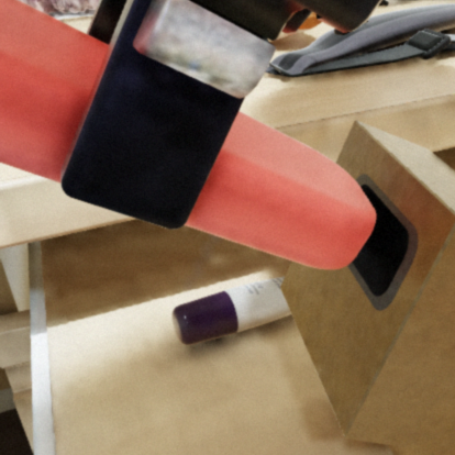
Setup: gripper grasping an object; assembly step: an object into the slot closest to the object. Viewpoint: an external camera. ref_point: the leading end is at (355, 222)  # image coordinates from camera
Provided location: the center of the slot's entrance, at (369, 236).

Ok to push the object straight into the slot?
Not yet. Tilt the object's rear end 4.4 degrees down in the image and 4.7 degrees farther from the camera, pivoting on its leading end. Turn it 5.9 degrees counterclockwise, as seen from its rear end. Move the object 2.0 mm down in the image and 3.9 mm farther from the camera. Then guide it straight in.

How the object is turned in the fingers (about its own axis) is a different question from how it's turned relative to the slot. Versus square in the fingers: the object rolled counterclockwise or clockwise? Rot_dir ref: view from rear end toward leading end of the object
Clockwise
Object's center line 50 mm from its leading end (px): (159, 139)
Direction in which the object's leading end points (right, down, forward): [0.80, 0.30, 0.52]

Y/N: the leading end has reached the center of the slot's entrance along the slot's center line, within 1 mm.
No
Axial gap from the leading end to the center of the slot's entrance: 6.7 mm
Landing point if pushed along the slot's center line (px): (379, 230)
